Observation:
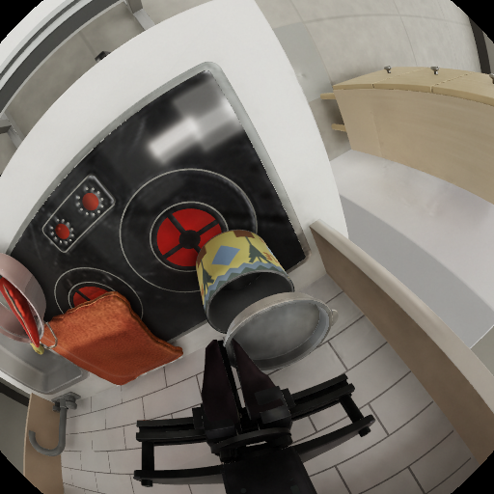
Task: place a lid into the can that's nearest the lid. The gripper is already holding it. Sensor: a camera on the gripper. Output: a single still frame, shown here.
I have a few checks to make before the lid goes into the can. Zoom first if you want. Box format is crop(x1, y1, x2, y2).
crop(160, 170, 360, 370)
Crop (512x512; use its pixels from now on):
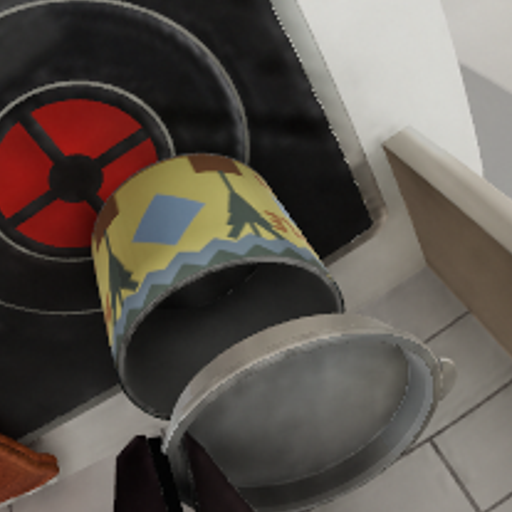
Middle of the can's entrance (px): [236, 351]
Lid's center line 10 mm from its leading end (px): [310, 443]
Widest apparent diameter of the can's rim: 223 px
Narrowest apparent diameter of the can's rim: 141 px
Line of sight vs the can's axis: 51°
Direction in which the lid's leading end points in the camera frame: [-0.24, -0.47, 0.85]
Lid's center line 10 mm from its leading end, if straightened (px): [313, 444]
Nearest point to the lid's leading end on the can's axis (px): [271, 430]
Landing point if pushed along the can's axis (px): [257, 331]
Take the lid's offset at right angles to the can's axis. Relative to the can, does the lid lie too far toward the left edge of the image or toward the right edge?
It lies too far toward the right edge.
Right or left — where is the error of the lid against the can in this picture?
Right
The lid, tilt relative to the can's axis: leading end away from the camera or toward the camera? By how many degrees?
Away, 5°
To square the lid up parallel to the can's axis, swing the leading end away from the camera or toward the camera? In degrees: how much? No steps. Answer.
Toward, 5°
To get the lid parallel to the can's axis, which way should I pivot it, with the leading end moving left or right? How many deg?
Left, 2°
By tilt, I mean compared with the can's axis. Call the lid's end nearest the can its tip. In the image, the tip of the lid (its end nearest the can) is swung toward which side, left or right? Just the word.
right
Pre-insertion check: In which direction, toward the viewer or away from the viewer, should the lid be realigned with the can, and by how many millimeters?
Away from the viewer, 3.7 mm
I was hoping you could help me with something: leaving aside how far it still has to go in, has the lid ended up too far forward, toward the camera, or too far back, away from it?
forward
